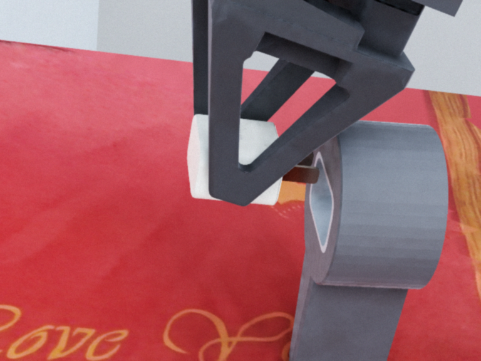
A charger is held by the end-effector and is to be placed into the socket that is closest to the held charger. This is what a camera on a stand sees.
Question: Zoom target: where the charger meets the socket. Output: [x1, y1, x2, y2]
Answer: [110, 20, 370, 280]
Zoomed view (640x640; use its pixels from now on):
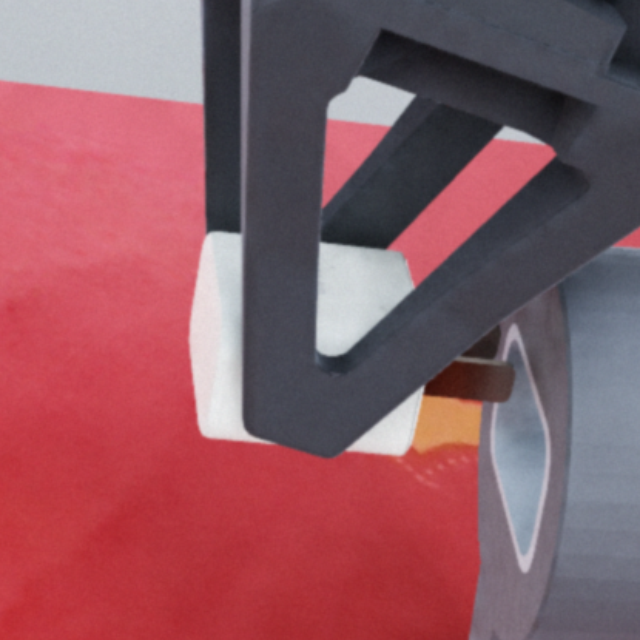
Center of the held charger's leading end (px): (505, 362)
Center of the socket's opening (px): (518, 445)
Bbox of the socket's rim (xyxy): [494, 339, 545, 555]
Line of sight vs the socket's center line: 78°
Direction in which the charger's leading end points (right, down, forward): [0.98, 0.10, 0.17]
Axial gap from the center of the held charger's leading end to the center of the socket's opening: 3.3 mm
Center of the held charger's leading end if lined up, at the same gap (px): (497, 444)
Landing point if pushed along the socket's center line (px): (526, 363)
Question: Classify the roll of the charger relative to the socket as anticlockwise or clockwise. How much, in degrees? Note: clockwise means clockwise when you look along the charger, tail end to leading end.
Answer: Anticlockwise, 2°
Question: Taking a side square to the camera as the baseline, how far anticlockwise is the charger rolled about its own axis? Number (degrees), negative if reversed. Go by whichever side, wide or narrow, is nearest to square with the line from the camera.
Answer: -28
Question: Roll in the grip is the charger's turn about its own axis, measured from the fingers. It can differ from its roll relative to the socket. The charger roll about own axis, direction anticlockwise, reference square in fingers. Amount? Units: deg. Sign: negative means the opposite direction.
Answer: -1
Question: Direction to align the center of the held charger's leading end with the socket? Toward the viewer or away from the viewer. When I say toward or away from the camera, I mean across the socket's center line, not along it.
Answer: Away
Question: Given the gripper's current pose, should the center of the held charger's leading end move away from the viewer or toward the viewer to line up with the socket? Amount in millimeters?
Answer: Away, 1.7 mm
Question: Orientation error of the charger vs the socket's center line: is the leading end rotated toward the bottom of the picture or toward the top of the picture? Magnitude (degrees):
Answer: Down, 2°
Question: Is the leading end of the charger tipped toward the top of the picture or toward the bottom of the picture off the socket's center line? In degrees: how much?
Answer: Down, 2°
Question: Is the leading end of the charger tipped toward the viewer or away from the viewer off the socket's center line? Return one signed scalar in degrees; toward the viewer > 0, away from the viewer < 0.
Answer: -2
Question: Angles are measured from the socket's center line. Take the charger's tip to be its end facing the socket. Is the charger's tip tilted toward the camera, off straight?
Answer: No.
